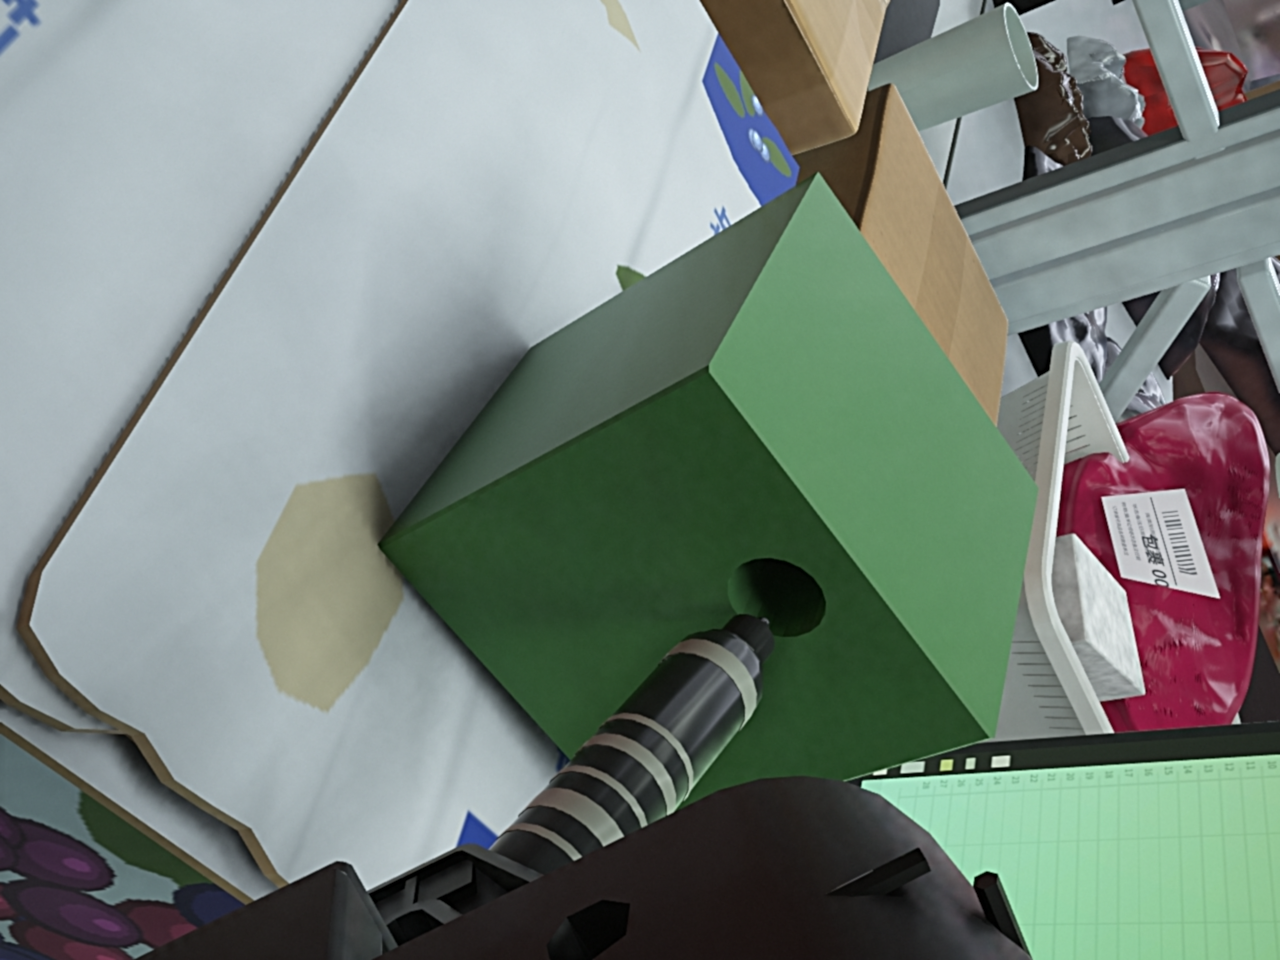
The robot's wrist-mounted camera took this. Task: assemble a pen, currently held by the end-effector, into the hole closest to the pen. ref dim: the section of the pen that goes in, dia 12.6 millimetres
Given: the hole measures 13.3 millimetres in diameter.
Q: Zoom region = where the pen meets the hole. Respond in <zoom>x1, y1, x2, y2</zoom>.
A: <zoom>570, 460, 970, 860</zoom>
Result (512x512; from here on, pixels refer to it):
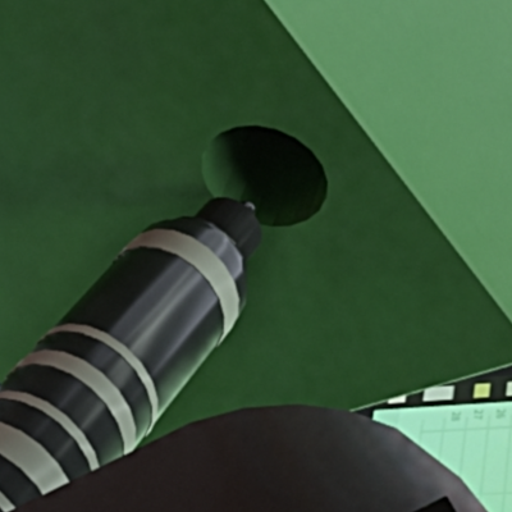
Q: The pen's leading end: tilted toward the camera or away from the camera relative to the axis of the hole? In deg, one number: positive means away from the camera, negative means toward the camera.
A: 2
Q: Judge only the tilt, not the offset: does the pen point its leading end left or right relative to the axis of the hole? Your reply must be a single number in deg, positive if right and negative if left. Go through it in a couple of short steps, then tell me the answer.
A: Leading end at (249, 205)
30 mm back along its center line: (102, 376)
If it were straight, that would be at (165, 419)
The difference has a component of 73.9 px left
At about 11.17 px/mm, that's 73.9 / 11.17 = 6.6 mm
Its tail end leans asin(6.6 / 30) = 13° that way, so its leading end points right
Final answer: 13
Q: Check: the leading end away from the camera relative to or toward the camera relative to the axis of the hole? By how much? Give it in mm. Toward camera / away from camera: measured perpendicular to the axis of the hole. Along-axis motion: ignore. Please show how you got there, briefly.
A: Leading end at (249, 205), hole at (263, 176)
Gap along the axis ≈ 1.9 mm
Pushed straight in, it lands at (253, 193)
Its miss has a component of 18.8 px away from the camera
Scale that way ≈ 7.13 px/mm
Offset = 18.8 / 7.13 = 2.6 mm
Final answer: Away, 2.6 mm
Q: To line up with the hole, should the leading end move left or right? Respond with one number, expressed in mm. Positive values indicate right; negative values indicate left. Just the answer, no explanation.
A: 0.4
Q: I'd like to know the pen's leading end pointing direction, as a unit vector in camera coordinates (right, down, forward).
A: [0.51, -0.44, 0.74]
